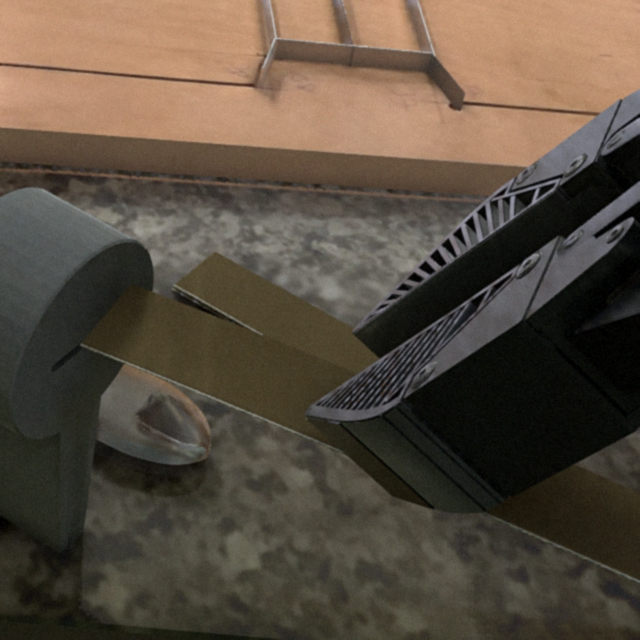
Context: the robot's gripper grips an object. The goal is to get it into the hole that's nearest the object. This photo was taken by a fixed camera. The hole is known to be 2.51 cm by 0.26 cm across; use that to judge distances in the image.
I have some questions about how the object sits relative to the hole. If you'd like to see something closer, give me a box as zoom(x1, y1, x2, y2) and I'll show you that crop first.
zoom(40, 150, 420, 530)
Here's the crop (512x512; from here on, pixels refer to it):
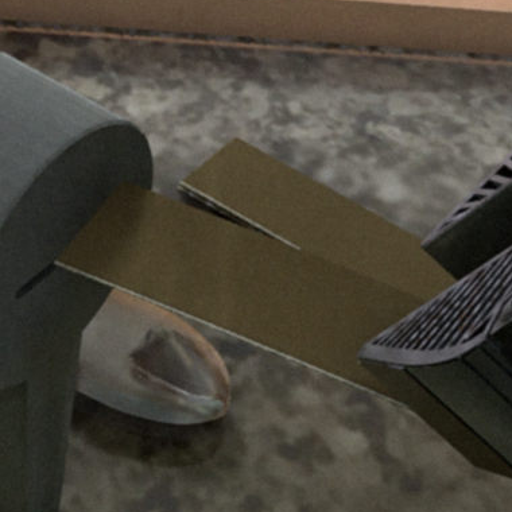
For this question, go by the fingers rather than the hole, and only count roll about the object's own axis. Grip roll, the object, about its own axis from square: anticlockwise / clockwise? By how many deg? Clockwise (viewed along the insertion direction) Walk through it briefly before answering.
Across its leading end, its midline runs from (54, 262) to (123, 181)
Square in the fingers, that would run from (54, 263) to (123, 180)
So it's rolled about 1° clockwise
Answer: clockwise, 1°
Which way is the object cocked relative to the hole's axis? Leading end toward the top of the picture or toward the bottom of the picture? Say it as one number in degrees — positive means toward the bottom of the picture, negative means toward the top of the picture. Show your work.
Leading end at (89, 221)
50 mm back along its center line: (362, 335)
If it were straight, that would be at (340, 365)
The difference has a component of 37.2 px toward the top of the picture
At about 6.26 px/mm, that's 37.2 / 6.26 = 5.9 mm
Its back end leans asin(5.9 / 50) = 7° that way, so its leading end points toward the bottom of the picture
Answer: 7
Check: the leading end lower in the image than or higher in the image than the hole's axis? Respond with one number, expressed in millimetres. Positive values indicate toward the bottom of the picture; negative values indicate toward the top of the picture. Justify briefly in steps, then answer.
Leading end at (89, 221), hole at (62, 257)
Gap along the axis ≈ 5.5 mm
Pushed straight in, it lands at (63, 206)
Its miss has a component of 45.2 px toward the top of the picture
Scale that way ≈ 5.91 px/mm
Offset = 45.2 / 5.91 = 7.6 mm
Answer: -7.6
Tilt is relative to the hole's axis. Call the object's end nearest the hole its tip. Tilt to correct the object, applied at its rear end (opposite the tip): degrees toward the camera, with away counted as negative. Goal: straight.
6°
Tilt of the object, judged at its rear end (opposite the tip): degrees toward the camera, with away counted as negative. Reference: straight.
-6°
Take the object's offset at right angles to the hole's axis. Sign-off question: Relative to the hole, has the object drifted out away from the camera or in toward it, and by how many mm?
In toward the camera, 10.1 mm
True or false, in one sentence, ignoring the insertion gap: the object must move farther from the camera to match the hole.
True, it must move farther from the camera.
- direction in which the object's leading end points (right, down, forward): [-0.91, -0.37, 0.18]
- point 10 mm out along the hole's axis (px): (109, 285)
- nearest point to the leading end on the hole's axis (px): (88, 272)
